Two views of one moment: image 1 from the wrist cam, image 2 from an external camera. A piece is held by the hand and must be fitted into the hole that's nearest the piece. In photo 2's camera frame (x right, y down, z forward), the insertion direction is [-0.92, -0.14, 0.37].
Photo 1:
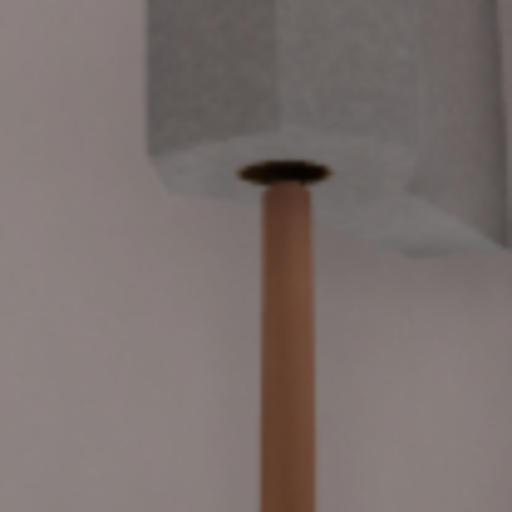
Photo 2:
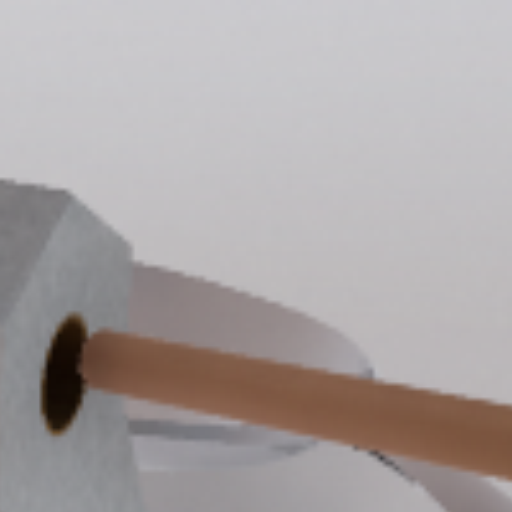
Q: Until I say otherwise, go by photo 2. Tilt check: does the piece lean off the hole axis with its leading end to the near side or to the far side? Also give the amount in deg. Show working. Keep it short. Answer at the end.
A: Leading end at (88, 356)
20 mm back along its center line: (338, 407)
If it were straight, that would be at (340, 398)
The difference has a component of 0.2 px to the near side
At about 4.67 px/mm, that's 0.2 / 4.67 = 0.0 mm
Its back end leans asin(0.0 / 20) = 0° that way
=> 0°
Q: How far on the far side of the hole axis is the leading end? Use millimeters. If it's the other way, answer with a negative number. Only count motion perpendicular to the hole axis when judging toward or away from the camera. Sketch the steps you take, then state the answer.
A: Photo 2: leading end at (88, 356), hole at (65, 375)
Photo 1: leading end at (287, 185), hole at (284, 173)
Let g be the gap along the axis, d the offset away from photo 2's camera, and s the offset downward in photo 2
s ≈ -1.6 mm
In photo 2 it looks 1.5 mm out along the axis: 0.93 g + 0.36 d = 1.5
In photo 1 it looks 0.2 mm across the axis (right is positive): 0.96 d - 0.29 s = 0.2
Solving: g = 1.7 mm, d = -0.3 mm
=> -0.3
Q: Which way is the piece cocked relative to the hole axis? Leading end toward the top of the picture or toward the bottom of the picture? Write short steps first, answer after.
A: Leading end at (88, 356)
20 mm back along its center line: (338, 407)
If it were straight, that would be at (340, 398)
The difference has a component of 9.6 px toward the bottom of the picture
At about 13.7 px/mm, that's 9.6 / 13.7 = 0.7 mm
Its back end leans asin(0.7 / 20) = 2° that way, so its leading end points toward the top of the picture
=> Up
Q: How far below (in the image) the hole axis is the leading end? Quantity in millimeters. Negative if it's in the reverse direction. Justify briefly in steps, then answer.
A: Leading end at (88, 356), hole at (65, 375)
Gap along the axis ≈ 1.7 mm
Pushed straight in, it lands at (67, 353)
Its miss has a component of 21.7 px toward the top of the picture
Scale that way ≈ 13.56 px/mm
Offset = 21.7 / 13.56 = 1.6 mm
=> -1.6
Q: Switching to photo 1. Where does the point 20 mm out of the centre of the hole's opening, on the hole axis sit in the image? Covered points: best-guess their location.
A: (288, 371)
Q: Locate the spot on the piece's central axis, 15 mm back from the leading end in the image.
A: (287, 336)
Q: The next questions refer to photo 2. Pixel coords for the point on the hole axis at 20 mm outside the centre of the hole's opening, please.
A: (316, 416)
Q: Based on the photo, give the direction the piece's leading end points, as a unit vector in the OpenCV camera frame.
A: [-0.91, -0.17, 0.37]
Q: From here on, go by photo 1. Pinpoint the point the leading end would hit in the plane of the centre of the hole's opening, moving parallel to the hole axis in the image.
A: (286, 169)
